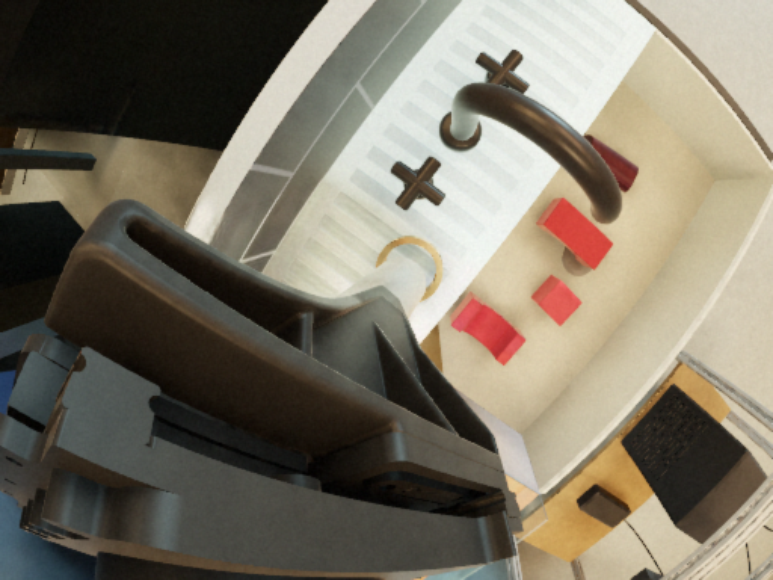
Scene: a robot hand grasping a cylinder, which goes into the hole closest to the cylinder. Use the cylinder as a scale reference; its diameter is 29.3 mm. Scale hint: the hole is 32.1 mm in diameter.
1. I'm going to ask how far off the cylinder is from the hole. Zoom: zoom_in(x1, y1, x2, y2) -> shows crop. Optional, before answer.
zoom_in(320, 210, 480, 370)
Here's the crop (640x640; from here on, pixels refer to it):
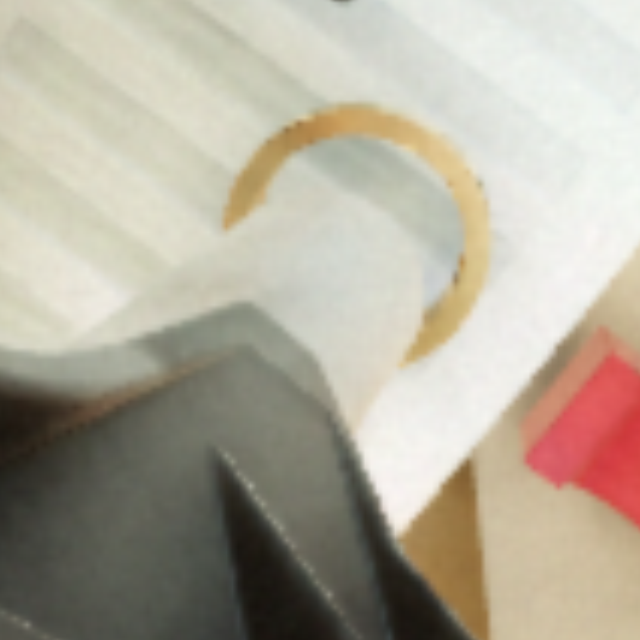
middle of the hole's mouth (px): [355, 243]
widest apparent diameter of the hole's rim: 217 px
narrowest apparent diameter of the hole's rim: 212 px
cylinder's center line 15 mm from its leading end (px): [296, 318]
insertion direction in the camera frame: [0.13, -0.21, 0.97]
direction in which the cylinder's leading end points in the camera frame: [0.27, -0.26, 0.93]

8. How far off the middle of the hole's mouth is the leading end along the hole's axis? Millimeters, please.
Hard to tell from nearly end-on: probably 0 to 24 mm. A side view would help.
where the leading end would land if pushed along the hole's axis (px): [331, 272]
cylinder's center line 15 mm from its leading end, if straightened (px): [311, 311]

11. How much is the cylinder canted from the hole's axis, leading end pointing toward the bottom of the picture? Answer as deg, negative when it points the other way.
-3.6

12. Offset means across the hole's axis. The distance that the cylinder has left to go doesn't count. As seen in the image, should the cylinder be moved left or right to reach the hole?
Right

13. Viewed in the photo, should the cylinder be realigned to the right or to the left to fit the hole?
Right

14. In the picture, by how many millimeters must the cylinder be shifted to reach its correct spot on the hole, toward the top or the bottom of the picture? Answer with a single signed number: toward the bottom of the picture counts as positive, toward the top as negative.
-4 mm

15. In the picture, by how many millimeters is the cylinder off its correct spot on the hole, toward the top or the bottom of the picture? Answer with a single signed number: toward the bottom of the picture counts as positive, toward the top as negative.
+4 mm

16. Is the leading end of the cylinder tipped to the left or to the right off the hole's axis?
right
